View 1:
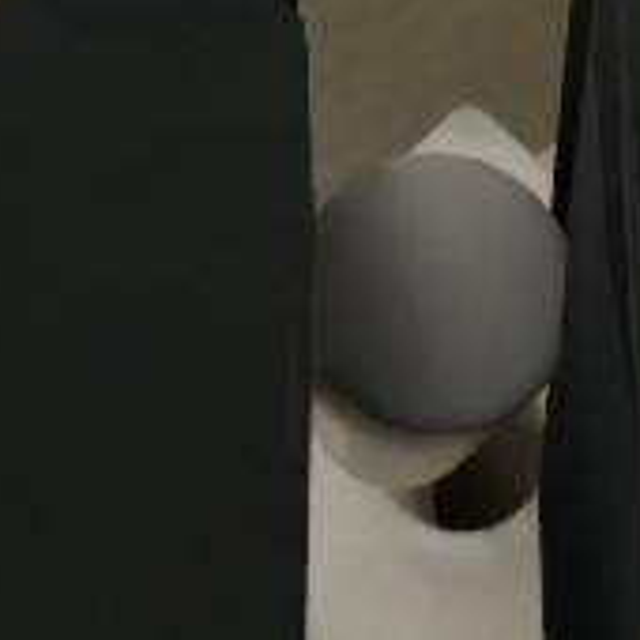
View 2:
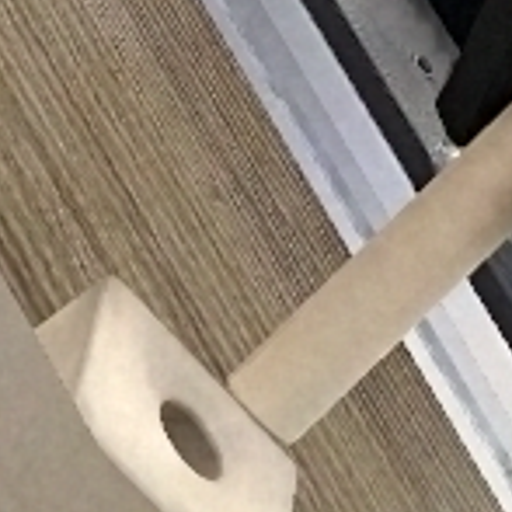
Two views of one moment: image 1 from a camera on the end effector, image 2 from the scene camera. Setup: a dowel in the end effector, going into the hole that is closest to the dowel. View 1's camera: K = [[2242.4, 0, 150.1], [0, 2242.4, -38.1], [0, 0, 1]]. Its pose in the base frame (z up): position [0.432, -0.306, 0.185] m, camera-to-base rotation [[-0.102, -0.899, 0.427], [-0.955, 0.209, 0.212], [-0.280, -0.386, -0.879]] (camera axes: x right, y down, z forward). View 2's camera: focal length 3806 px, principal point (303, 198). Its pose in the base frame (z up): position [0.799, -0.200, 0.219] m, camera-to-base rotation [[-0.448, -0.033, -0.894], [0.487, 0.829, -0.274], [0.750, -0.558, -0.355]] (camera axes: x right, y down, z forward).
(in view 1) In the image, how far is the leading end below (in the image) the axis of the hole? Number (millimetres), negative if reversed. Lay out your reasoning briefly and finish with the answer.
Leading end at (395, 399), hole at (460, 444)
Gap along the axis ≈ 8.1 mm
Pushed straight in, it lands at (421, 430)
Its miss has a component of 16.8 px up in the image
Scale that way ≈ 17.89 px/mm
Offset = 16.8 / 17.89 = 0.9 mm
Answer: -0.9
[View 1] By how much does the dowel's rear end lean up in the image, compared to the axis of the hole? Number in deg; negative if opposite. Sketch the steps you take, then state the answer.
Leading end at (395, 399)
30 mm back along its center line: (415, 343)
If it were straight, that would be at (261, 243)
The difference has a component of 104.9 px down in the image
At about 23.95 px/mm, that's 104.9 / 23.95 = 4.4 mm
Its rear end leans asin(4.4 / 30) = 8° that way, so its leading end points up in the image
Answer: -8
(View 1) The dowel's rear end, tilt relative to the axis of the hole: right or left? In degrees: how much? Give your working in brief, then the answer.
Leading end at (395, 399)
30 mm back along its center line: (415, 343)
If it were straight, that would be at (261, 243)
The difference has a component of 146.0 px right
At about 24.16 px/mm, that's 146.0 / 24.16 = 6.0 mm
Its rear end leans asin(6.0 / 30) = 12° that way, so its leading end points left
Answer: right, 12°
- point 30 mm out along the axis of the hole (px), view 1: (352, 310)
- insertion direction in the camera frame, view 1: [0.28, 0.39, 0.88]
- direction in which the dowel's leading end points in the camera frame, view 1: [0.08, 0.26, 0.96]
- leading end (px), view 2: (257, 413)
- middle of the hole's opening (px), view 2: (193, 438)
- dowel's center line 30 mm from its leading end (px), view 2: (472, 206)
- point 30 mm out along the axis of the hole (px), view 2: (419, 275)
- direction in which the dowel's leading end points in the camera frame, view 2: [-0.71, 0.69, 0.14]
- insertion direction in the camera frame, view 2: [-0.75, 0.56, 0.36]
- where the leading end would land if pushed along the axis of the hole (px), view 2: (197, 456)
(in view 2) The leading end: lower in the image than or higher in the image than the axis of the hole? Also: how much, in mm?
lower, 1.7 mm
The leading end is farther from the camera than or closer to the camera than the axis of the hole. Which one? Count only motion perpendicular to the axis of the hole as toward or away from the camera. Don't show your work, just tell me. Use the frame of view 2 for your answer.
closer
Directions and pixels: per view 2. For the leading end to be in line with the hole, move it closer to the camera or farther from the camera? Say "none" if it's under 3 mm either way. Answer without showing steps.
none
